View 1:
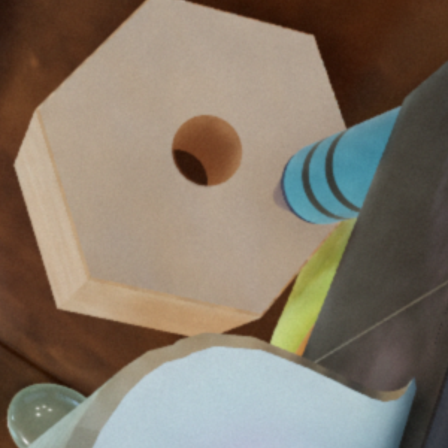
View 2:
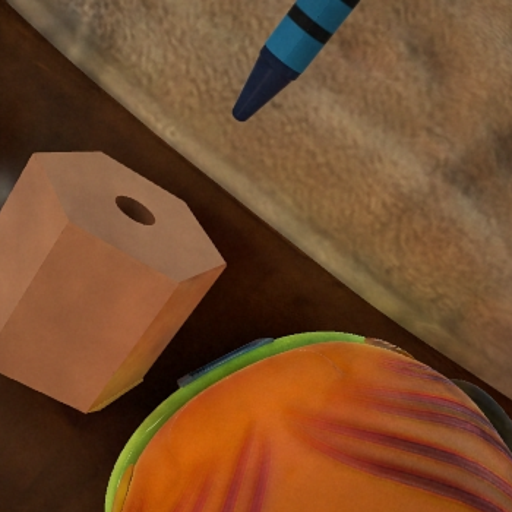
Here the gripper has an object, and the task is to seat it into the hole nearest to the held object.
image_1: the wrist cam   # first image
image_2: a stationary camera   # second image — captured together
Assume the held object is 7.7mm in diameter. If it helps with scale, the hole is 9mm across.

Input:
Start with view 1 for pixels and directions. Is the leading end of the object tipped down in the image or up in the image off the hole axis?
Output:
Up

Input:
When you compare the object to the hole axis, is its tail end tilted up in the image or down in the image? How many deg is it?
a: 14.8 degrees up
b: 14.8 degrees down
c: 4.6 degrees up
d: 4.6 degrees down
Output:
d

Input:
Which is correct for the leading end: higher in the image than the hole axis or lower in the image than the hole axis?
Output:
Lower

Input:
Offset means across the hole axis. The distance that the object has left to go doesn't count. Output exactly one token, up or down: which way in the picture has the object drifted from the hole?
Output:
down

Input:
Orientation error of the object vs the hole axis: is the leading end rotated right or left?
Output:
Left

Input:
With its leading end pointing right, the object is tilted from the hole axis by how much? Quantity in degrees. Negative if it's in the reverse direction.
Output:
-1.8
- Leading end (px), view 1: (284, 195)
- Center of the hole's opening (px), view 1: (207, 150)
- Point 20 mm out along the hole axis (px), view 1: (245, 112)
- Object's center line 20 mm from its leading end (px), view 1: (349, 174)
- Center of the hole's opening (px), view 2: (135, 210)
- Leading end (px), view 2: (236, 118)
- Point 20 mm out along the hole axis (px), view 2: (191, 125)
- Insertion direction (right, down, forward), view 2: [-0.56, 0.74, 0.37]
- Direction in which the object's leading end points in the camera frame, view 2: [-0.60, 0.68, 0.42]
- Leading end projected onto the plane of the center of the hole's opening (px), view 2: (150, 244)
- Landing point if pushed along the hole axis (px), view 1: (225, 236)

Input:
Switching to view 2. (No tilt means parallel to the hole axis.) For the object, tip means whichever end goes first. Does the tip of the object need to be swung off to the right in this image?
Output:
Yes.
